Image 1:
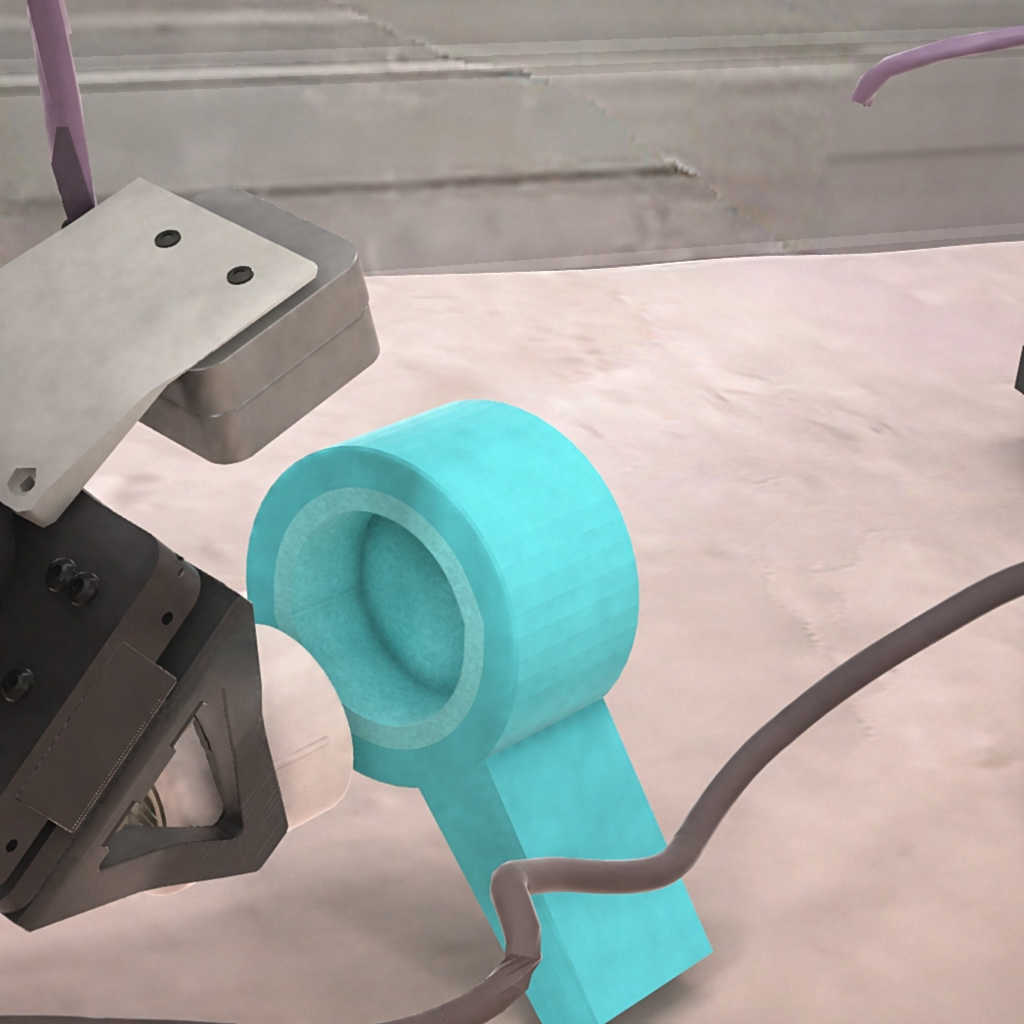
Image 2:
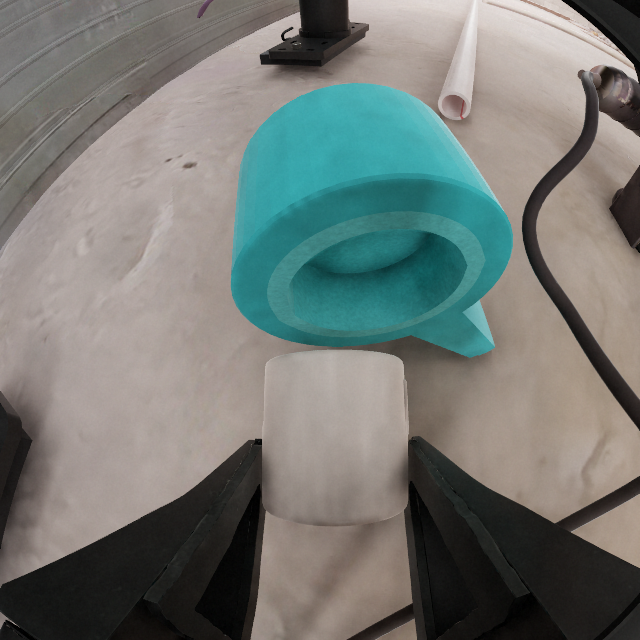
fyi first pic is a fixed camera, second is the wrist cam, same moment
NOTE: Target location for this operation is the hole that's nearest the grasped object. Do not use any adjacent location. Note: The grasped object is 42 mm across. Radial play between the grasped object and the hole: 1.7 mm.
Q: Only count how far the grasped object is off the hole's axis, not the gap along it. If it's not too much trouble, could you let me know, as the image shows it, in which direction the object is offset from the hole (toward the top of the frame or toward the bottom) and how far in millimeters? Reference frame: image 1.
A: Toward the bottom of the frame, 11 mm
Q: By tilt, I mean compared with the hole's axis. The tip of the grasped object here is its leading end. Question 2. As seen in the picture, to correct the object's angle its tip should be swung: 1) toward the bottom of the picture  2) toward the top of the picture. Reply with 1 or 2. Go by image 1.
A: 1
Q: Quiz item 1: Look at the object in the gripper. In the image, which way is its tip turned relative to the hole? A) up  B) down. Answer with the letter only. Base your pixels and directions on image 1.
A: A
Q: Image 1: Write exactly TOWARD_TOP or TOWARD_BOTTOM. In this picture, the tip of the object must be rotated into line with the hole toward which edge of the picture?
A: TOWARD_BOTTOM
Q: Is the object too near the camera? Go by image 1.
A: No
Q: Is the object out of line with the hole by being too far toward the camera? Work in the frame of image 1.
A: No
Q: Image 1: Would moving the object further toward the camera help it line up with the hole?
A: Yes
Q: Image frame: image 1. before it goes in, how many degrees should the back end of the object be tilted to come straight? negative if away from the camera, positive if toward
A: +9.8°
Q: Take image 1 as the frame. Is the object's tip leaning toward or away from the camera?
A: It's leaning toward the camera.
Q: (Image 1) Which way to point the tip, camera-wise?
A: Away from the camera.
